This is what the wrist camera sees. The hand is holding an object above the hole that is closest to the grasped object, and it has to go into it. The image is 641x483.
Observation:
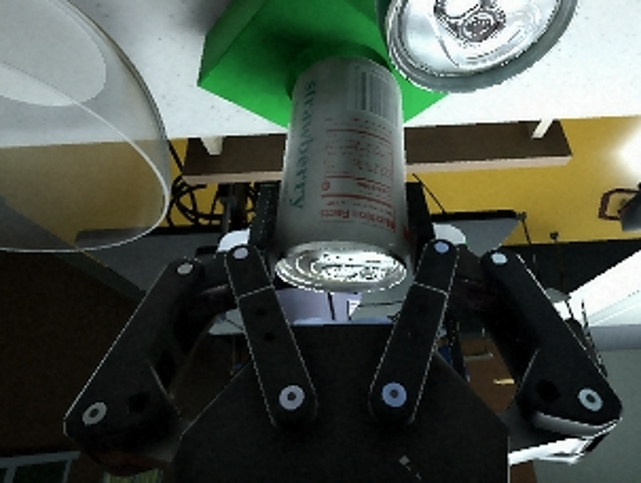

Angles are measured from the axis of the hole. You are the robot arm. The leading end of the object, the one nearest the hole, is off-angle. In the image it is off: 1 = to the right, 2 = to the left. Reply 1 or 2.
1
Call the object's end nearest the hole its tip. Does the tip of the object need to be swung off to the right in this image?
No.
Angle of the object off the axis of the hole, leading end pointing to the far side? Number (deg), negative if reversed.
1
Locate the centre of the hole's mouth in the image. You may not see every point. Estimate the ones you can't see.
(338, 84)
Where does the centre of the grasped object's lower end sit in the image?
(347, 87)
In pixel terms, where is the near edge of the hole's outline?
(335, 40)
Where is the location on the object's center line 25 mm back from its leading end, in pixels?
(346, 123)
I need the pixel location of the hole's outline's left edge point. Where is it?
(284, 87)
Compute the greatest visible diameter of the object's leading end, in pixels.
87
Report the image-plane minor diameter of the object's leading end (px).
64
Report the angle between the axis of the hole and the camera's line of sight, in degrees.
46
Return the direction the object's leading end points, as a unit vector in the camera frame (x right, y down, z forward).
[0.03, -0.86, 0.51]
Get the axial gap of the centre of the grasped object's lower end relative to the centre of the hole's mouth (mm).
4
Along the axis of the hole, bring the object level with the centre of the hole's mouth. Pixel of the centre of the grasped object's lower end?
(347, 83)
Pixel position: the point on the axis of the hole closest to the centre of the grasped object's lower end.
(338, 89)
